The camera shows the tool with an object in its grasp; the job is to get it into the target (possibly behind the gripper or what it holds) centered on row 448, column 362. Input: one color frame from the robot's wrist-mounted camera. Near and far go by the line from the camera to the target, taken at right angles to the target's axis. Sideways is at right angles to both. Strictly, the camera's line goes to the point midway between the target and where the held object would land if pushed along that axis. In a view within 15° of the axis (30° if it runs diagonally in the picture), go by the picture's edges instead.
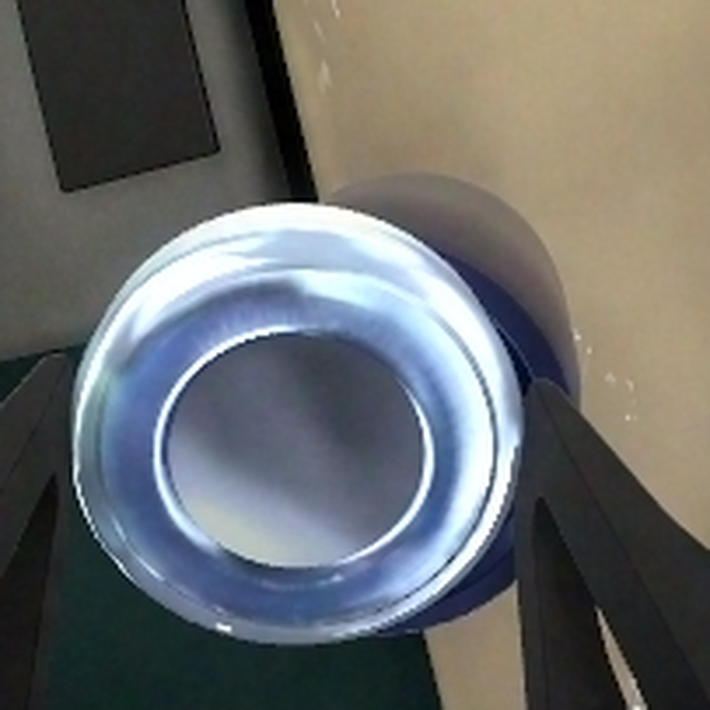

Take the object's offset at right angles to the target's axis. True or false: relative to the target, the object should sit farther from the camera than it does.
True
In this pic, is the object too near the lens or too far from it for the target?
Too near
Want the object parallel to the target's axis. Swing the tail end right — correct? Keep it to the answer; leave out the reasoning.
no
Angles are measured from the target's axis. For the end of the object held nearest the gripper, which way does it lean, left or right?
right
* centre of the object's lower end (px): (295, 414)
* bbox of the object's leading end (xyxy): [84, 205, 506, 595]
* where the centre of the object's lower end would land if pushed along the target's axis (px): (328, 365)
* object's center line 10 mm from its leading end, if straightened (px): (281, 436)
